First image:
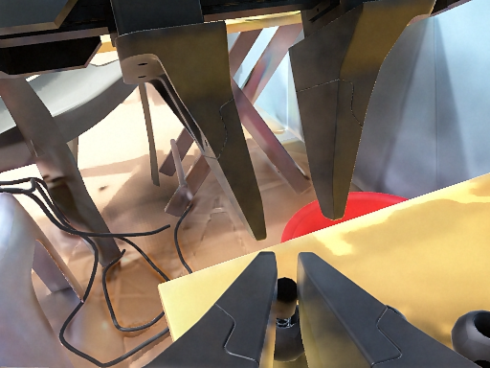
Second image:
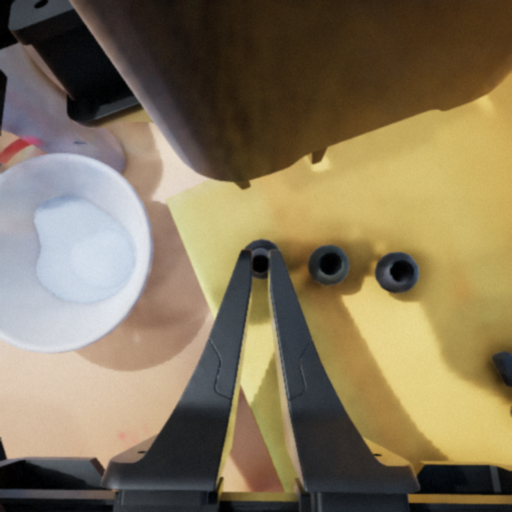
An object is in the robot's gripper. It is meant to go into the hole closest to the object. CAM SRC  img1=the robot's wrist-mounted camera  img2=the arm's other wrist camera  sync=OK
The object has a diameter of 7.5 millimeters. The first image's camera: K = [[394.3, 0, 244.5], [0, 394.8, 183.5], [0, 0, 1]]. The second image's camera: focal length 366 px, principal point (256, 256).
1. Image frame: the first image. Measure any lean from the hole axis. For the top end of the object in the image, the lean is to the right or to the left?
right
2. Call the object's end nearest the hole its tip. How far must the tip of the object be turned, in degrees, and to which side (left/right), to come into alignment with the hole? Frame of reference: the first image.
4.6 degrees, right
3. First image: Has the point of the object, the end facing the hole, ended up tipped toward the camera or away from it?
Away from it
